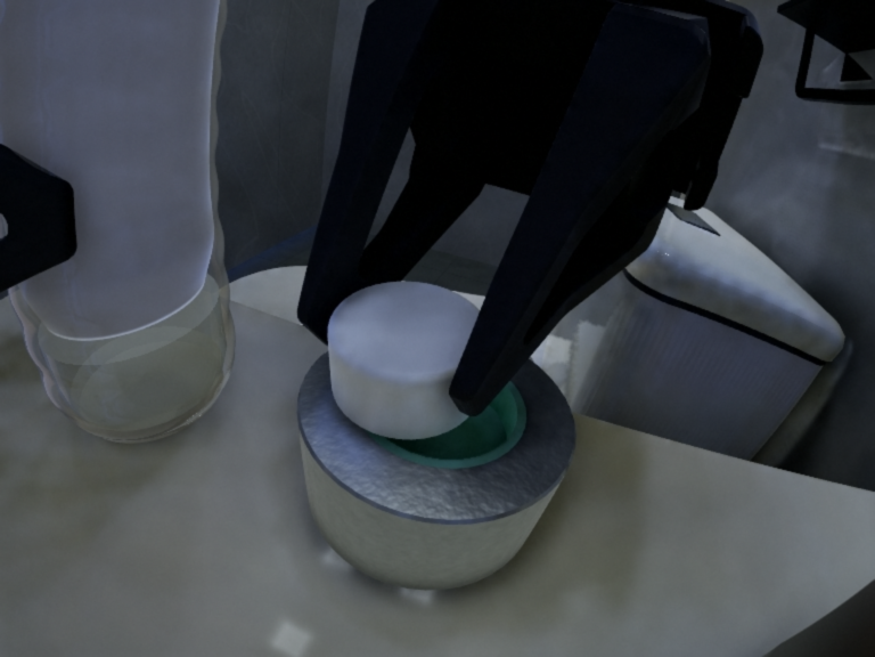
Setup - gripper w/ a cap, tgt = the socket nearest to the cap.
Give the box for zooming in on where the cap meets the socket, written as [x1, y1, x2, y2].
[180, 210, 600, 630]
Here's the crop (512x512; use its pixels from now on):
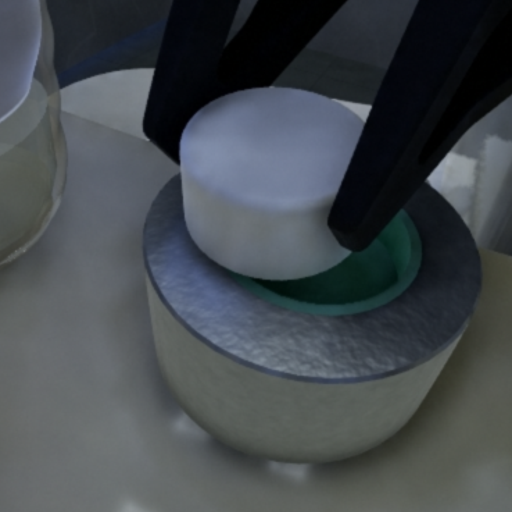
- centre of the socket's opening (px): (318, 230)
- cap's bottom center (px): (275, 207)
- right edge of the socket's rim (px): (410, 244)
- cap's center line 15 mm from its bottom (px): (280, 136)
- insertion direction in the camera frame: [-0.14, 0.84, 0.53]
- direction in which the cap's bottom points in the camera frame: [-0.09, 0.79, 0.61]
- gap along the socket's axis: 3 mm
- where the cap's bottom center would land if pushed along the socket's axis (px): (273, 222)
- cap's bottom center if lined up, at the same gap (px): (321, 215)

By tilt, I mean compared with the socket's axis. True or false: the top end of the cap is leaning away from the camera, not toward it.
False

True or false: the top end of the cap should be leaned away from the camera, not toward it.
True

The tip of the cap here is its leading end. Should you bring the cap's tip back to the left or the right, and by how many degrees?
The left, 2.3°

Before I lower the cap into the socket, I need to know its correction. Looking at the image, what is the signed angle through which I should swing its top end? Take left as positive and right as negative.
-2.3°

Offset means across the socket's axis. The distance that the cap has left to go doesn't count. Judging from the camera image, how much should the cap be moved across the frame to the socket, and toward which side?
8 mm toward the right

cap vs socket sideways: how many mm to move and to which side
8 mm, right

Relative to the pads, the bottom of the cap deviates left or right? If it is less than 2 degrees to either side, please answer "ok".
ok
